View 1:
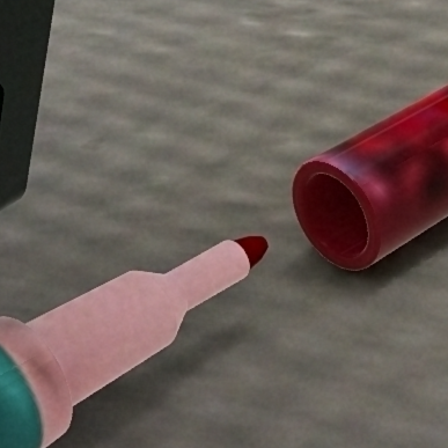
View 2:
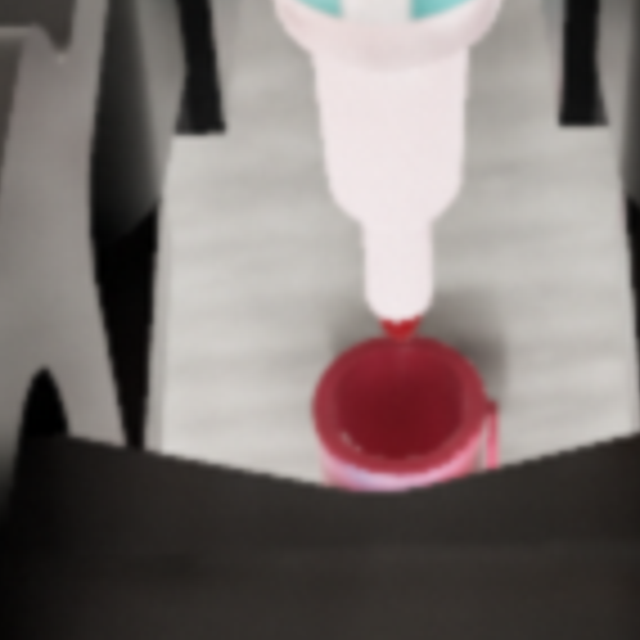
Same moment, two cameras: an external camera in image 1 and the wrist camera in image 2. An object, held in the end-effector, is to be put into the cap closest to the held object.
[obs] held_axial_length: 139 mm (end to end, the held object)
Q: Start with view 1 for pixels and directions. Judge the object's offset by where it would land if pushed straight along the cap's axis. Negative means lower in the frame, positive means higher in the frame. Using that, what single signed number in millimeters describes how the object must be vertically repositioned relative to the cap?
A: -1.6 mm
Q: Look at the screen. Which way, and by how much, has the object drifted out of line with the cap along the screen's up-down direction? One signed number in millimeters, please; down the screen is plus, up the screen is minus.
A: -1.6 mm
